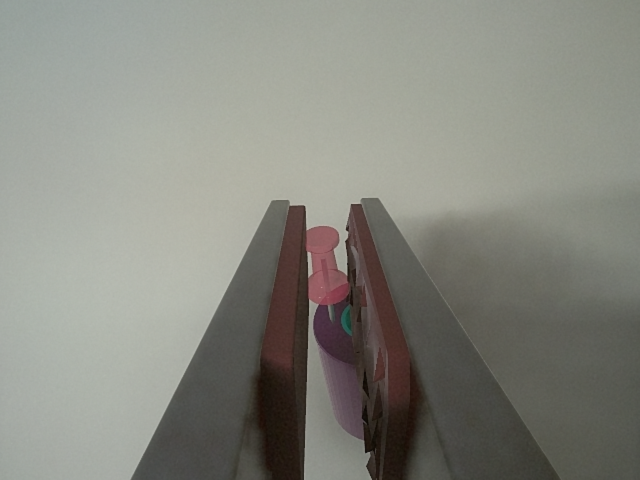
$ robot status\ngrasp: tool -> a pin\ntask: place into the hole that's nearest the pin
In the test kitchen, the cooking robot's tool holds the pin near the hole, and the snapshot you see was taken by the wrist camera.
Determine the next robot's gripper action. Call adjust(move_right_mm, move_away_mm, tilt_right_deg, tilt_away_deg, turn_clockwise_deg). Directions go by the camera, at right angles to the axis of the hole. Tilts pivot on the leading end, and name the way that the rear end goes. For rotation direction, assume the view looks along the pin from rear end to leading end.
adjust(7.4, 2.9, -1, -5, 0)
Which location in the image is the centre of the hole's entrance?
[366, 318]
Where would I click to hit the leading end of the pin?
[333, 325]
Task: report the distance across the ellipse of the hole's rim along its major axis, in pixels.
43 px
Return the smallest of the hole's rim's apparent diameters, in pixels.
34 px
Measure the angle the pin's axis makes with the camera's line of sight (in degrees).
43 deg
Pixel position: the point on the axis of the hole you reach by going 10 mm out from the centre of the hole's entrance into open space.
[363, 288]
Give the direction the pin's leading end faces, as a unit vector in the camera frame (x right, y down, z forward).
[0.12, 0.82, 0.57]
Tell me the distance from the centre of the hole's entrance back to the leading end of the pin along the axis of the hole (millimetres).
2.5 mm
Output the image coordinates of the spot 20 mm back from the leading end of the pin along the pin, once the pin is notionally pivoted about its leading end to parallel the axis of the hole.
[321, 258]
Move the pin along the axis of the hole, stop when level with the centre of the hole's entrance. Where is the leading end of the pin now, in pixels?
[334, 333]
